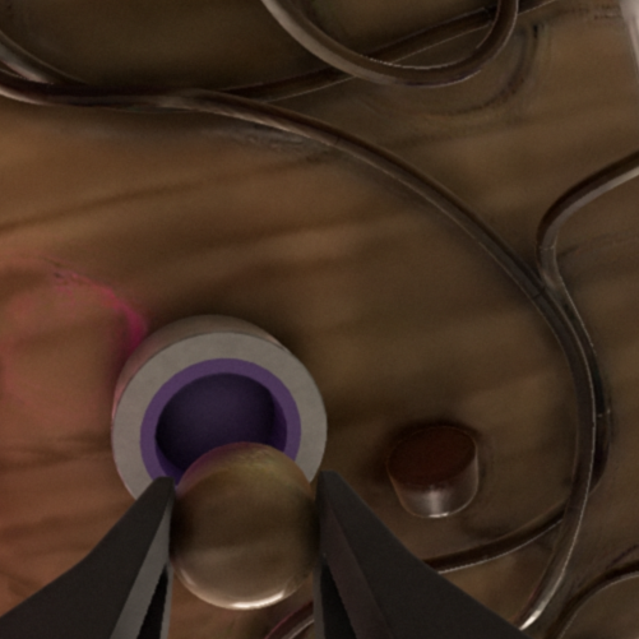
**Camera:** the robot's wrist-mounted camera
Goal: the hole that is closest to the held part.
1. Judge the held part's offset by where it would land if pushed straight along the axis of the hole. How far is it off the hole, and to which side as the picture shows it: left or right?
1 mm to the left
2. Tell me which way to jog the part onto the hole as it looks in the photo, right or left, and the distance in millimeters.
Right, 1 millimeter
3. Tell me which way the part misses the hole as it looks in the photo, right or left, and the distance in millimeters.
Left, 1 millimeter
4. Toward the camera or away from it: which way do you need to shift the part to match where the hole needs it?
Toward
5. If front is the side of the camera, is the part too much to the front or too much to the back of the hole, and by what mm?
Too much to the back, 2 mm.
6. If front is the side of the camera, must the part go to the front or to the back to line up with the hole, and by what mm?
To the front, 2 mm.
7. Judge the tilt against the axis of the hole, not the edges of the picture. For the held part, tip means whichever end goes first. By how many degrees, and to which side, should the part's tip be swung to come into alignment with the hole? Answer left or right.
5.9 degrees, left
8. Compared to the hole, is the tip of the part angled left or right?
Right.
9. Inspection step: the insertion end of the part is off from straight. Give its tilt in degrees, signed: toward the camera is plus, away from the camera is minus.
-10.7°
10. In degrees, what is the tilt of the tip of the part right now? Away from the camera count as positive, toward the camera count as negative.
+10.7°
